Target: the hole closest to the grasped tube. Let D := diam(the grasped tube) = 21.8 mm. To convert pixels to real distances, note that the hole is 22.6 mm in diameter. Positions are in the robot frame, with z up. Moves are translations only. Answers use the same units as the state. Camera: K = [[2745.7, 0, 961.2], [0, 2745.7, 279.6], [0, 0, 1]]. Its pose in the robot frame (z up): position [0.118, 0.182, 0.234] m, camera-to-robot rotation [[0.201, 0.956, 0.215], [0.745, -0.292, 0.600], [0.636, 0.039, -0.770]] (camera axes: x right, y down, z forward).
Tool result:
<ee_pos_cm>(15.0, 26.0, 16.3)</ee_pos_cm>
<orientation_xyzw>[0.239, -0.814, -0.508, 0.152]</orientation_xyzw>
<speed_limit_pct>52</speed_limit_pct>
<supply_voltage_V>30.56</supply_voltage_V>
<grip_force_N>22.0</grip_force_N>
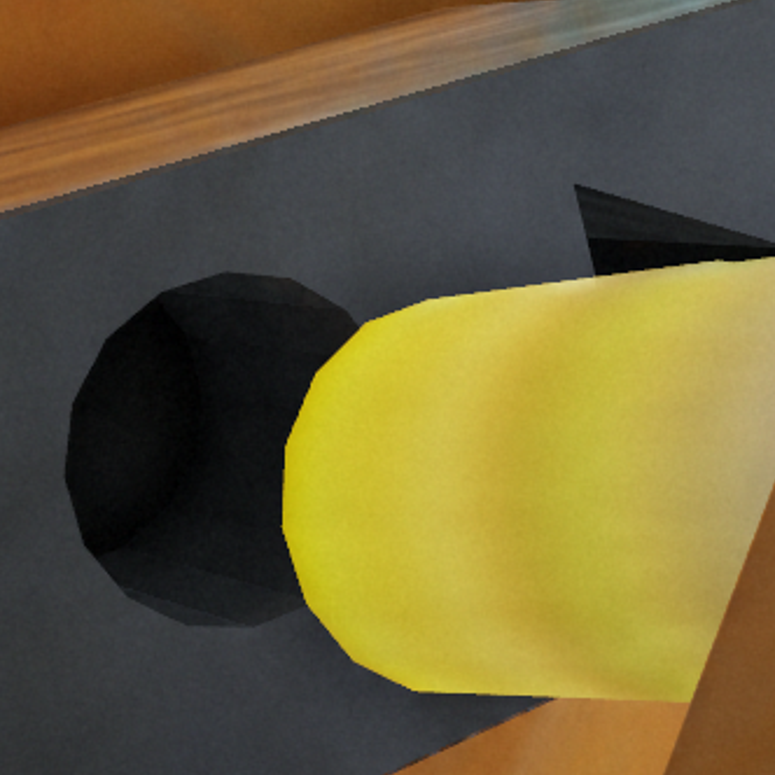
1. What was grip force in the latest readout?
22.0 N

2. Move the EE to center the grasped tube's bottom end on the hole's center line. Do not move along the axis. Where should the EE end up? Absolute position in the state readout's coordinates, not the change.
(15.0, 26.0, 16.3)
